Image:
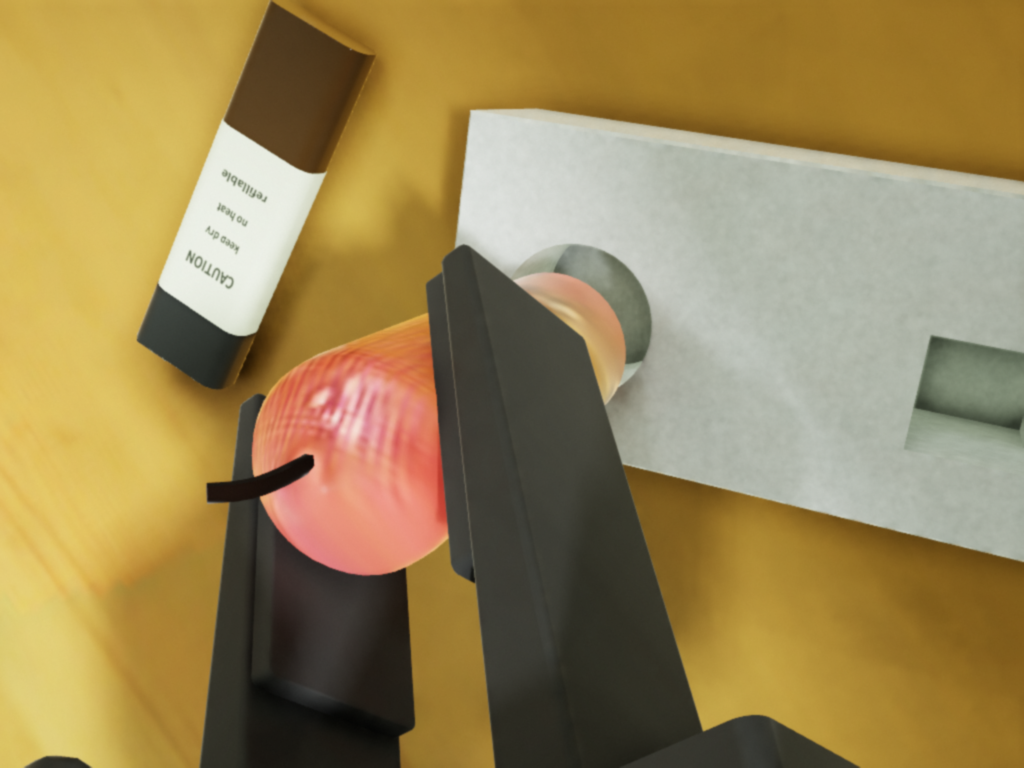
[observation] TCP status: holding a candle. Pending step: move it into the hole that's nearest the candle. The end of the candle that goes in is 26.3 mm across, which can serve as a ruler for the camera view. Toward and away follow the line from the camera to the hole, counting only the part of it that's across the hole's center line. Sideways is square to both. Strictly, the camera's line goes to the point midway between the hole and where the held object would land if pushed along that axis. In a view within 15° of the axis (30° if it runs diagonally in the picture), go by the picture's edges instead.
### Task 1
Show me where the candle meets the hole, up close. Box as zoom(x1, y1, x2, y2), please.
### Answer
zoom(240, 80, 750, 590)
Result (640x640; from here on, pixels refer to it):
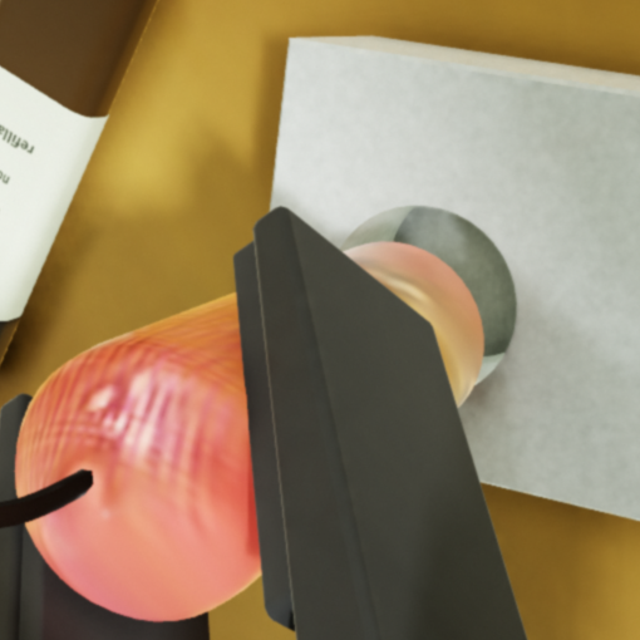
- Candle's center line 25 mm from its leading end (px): [322, 376]
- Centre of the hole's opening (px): [419, 303]
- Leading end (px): [391, 337]
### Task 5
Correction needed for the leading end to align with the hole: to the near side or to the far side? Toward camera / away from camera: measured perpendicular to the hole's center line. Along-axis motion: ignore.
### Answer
Near side
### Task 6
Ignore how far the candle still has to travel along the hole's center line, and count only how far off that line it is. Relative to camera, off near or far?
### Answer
Far
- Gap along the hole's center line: 6.1 mm
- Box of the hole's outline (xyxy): [326, 206, 516, 398]
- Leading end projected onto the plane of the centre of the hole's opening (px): [405, 328]
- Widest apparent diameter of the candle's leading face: 194 px
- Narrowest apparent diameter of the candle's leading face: 180 px
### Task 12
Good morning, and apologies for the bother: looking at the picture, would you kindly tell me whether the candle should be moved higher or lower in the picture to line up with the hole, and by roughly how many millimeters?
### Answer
Higher, by 1.9 mm
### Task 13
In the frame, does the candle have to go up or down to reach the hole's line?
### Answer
It has to go up in the frame.
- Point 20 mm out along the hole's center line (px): [371, 332]
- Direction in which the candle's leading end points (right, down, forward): [0.36, -0.21, 0.91]
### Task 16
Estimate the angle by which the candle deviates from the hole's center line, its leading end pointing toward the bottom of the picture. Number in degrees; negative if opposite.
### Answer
1
